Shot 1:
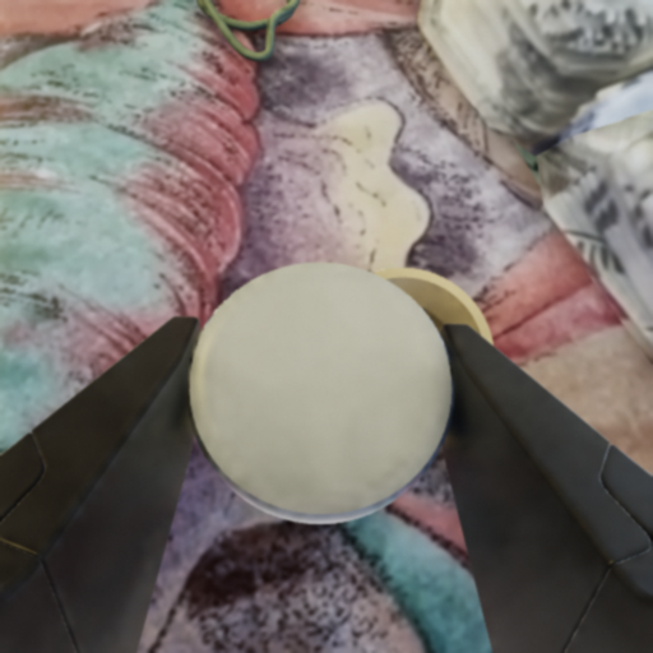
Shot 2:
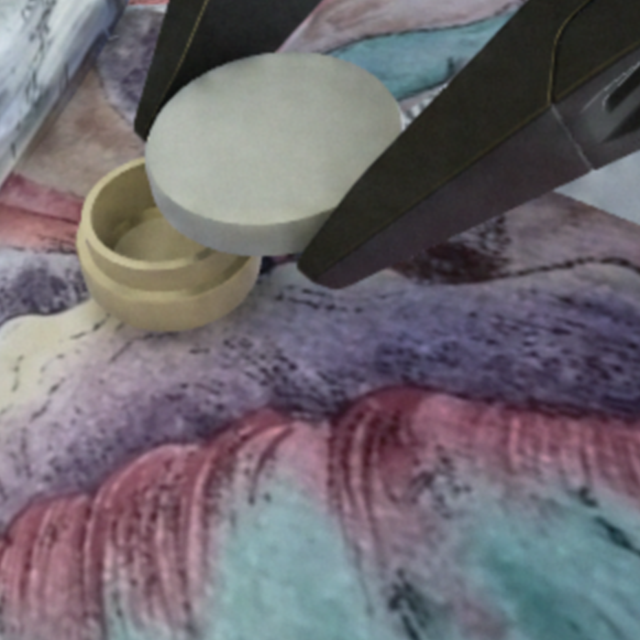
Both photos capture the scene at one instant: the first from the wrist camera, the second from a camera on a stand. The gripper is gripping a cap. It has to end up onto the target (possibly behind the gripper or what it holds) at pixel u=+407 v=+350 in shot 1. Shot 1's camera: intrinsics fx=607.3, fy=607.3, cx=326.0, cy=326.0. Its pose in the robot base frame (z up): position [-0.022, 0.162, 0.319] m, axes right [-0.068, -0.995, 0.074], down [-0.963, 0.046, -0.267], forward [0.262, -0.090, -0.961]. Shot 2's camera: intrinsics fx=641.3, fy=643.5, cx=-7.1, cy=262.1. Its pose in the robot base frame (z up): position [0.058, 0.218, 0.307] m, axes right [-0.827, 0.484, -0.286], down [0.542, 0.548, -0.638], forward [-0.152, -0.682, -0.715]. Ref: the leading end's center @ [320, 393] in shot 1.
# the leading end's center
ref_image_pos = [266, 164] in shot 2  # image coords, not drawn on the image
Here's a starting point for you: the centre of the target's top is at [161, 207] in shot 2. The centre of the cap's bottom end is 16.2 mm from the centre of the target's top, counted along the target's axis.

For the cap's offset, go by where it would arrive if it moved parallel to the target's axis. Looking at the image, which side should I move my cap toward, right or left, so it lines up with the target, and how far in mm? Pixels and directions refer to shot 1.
Right, 18 mm
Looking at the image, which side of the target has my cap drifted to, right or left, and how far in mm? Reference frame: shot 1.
Left, 18 mm
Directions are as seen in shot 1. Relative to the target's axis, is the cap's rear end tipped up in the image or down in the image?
Up
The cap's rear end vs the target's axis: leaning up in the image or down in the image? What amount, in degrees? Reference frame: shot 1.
7 deg up
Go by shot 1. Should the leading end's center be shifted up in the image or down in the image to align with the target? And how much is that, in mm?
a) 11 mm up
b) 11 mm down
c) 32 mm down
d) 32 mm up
a
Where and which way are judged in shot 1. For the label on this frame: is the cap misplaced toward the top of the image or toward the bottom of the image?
Bottom
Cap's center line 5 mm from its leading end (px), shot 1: [321, 384]
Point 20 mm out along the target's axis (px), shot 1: [433, 321]
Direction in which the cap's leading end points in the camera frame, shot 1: [-0.04, 0.38, 0.92]
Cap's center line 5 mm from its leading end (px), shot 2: [264, 144]
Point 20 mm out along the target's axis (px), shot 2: [150, 132]
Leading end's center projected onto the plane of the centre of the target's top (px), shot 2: [265, 227]
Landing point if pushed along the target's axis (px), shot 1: [314, 407]
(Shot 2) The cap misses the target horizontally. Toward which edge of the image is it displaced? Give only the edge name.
right
